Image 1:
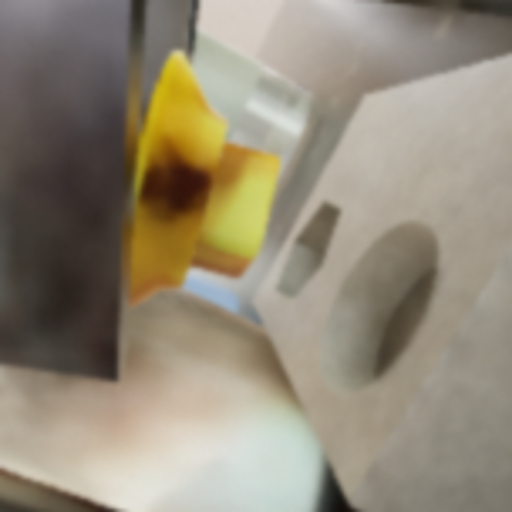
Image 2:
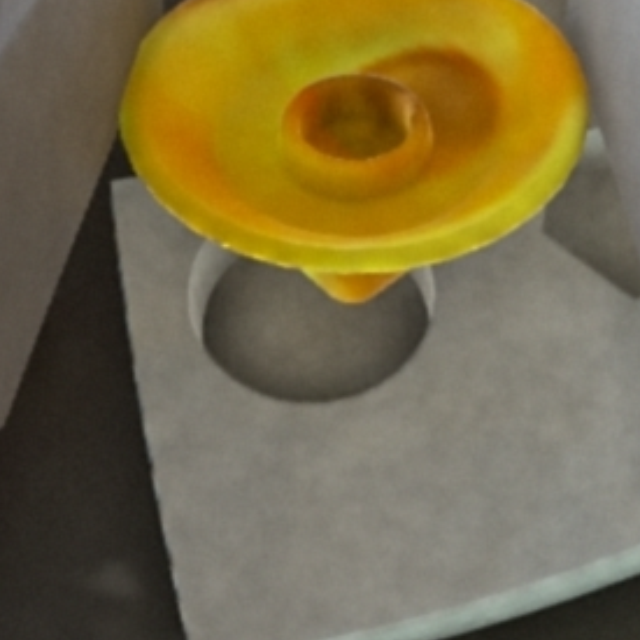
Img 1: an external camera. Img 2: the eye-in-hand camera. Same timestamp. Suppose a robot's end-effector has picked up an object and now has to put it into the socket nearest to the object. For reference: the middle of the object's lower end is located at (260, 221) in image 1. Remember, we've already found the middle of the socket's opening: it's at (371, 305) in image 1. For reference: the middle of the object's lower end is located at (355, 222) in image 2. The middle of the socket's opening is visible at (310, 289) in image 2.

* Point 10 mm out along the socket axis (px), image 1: (309, 275)
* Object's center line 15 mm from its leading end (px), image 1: (156, 193)
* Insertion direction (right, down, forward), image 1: [0.89, 0.42, 0.14]
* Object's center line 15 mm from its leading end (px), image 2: (354, 99)
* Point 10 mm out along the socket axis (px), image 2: (304, 246)
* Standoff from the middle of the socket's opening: 18.6 mm
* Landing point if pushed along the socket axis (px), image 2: (359, 306)
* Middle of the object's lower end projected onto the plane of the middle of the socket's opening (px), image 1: (372, 277)
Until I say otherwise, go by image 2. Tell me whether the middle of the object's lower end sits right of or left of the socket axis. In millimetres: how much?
Right, 5.0 mm
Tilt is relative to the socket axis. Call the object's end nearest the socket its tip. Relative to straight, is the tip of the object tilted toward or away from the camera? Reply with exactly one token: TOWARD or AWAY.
TOWARD
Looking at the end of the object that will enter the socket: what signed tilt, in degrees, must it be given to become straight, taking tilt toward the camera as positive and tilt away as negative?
-11.4°
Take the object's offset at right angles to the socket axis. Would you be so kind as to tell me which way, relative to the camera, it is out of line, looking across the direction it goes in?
Toward the camera
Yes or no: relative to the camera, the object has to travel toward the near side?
No
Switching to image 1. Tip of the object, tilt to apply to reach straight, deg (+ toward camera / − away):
-4.2°
